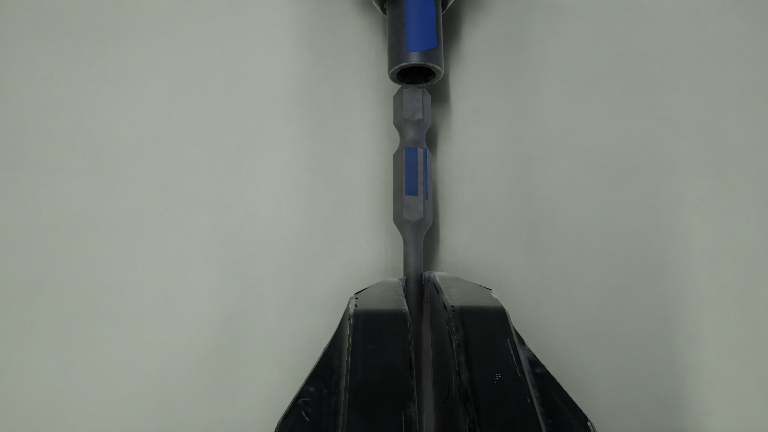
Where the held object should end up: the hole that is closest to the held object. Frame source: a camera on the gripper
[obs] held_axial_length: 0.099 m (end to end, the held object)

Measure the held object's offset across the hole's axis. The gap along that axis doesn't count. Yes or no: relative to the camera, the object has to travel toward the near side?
Yes
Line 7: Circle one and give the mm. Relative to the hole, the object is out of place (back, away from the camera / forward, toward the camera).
Back, away from the camera, 3 mm
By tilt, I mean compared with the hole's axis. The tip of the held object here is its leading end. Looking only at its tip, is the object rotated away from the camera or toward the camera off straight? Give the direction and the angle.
Away from the camera, 2°
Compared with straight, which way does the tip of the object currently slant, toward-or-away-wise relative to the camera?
Away from the camera
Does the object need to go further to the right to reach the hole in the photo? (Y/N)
Y
